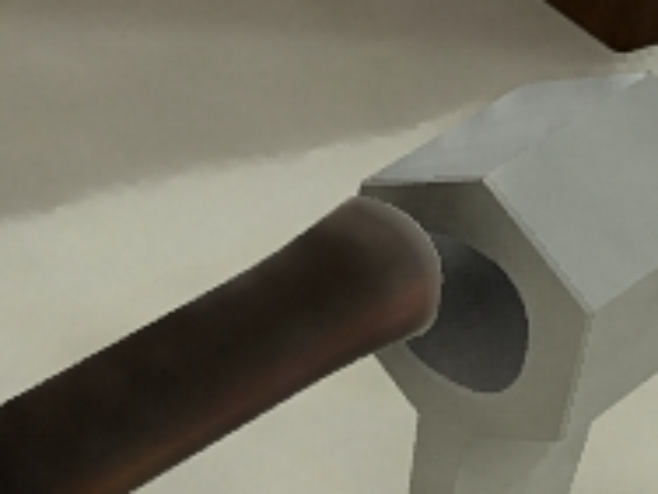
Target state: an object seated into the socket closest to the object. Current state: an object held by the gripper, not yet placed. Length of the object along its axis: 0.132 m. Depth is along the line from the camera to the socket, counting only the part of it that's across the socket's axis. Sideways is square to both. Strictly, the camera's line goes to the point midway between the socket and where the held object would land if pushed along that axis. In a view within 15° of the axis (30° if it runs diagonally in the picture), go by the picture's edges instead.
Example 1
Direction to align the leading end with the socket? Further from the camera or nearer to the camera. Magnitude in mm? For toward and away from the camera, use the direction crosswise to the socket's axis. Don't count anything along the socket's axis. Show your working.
Leading end at (396, 259), socket at (457, 313)
Gap along the axis ≈ 5.3 mm
Pushed straight in, it lands at (439, 232)
Its miss has a component of 29.2 px nearer to the camera
Scale that way ≈ 8.69 px/mm
Offset = 29.2 / 8.69 = 3.4 mm
Answer: 3.4 mm further
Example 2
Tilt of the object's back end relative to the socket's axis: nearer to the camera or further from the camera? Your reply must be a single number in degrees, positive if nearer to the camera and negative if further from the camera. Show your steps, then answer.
Leading end at (396, 259)
30 mm back along its center line: (109, 423)
If it were straight, that would be at (128, 428)
The difference has a component of 14.1 px further from the camera
At about 7.88 px/mm, that's 14.1 / 7.88 = 1.8 mm
Its back end leans asin(1.8 / 30) = 3° that way, so its leading end points nearer to the camera
Answer: -3
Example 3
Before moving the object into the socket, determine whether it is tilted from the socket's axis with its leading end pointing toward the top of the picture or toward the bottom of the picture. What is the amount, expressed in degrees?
2 degrees down
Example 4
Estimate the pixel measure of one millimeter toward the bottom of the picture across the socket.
12.5
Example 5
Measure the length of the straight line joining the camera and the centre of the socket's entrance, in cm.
18.8 cm
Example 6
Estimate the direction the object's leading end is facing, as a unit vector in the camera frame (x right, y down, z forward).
[0.76, -0.43, 0.48]
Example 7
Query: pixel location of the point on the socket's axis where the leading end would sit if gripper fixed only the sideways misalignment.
(416, 341)
